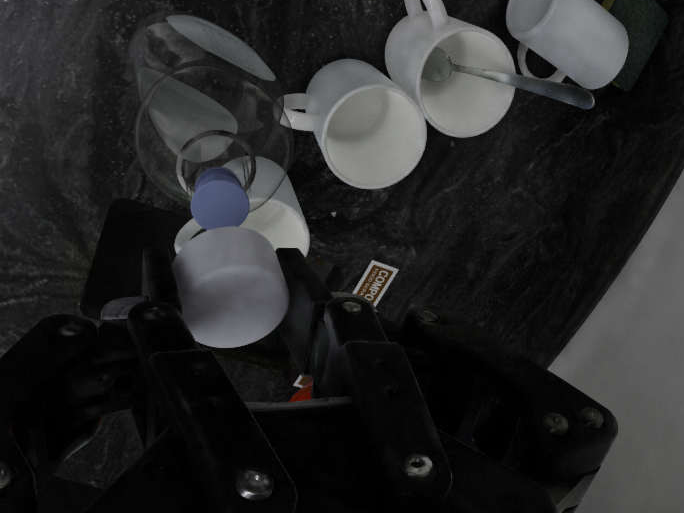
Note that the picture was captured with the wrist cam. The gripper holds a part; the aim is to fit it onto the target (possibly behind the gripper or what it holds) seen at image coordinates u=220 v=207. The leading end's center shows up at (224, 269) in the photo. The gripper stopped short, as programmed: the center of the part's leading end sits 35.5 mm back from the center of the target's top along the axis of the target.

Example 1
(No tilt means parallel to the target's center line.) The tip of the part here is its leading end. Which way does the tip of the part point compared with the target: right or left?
Left
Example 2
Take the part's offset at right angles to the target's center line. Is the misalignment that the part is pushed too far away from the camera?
Yes
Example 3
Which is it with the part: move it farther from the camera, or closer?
Move it closer to the camera, 1.9 mm.
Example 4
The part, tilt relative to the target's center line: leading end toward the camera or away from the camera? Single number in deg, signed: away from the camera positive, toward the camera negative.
-7
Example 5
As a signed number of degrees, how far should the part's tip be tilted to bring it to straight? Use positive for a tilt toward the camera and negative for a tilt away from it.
-7°
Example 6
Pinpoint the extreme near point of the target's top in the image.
(218, 180)
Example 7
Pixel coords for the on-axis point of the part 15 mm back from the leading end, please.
(233, 304)
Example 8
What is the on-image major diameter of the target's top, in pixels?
59 px
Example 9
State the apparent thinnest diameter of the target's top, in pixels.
52 px
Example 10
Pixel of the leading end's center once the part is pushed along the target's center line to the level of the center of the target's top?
(220, 212)
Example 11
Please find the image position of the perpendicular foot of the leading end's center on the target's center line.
(223, 264)
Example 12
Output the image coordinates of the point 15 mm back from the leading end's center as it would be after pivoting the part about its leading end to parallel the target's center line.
(225, 300)
